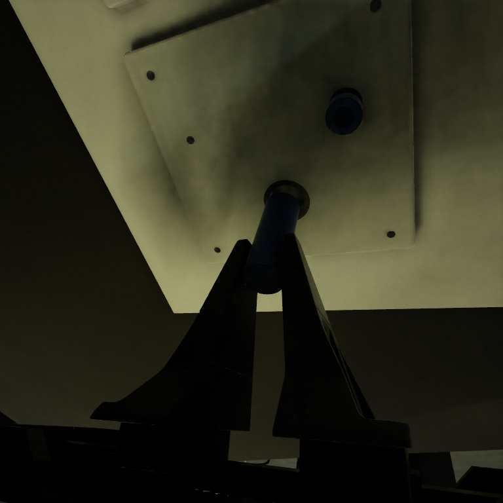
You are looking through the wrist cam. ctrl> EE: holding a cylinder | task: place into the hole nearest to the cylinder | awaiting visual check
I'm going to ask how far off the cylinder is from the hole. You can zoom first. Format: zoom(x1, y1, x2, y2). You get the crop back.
zoom(190, 130, 350, 290)
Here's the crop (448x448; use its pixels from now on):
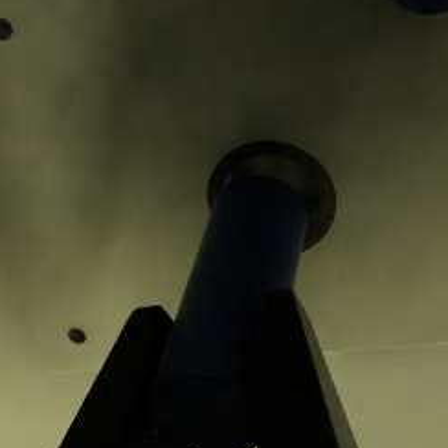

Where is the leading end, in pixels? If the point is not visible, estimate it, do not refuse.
x=260, y=214

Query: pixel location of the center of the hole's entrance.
x=270, y=201

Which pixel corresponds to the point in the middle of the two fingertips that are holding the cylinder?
x=214, y=314

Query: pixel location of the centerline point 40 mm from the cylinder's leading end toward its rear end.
x=217, y=374

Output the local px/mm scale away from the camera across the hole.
5.2

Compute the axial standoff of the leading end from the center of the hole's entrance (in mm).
2.5 mm

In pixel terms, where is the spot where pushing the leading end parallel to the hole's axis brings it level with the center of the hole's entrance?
x=262, y=207

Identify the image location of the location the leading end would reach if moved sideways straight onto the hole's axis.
x=268, y=208

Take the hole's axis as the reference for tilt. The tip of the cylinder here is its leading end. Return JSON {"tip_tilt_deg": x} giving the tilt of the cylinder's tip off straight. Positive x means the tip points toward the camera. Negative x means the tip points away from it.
{"tip_tilt_deg": 5}

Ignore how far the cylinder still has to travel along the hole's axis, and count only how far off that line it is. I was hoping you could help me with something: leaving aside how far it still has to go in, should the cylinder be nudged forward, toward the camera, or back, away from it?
forward

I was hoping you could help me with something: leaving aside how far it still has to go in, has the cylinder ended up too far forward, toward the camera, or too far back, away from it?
back

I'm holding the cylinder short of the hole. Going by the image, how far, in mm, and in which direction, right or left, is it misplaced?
1.0 mm, left

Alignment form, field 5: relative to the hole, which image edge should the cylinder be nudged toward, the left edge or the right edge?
Right edge

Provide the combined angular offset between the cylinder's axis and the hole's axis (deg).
6°
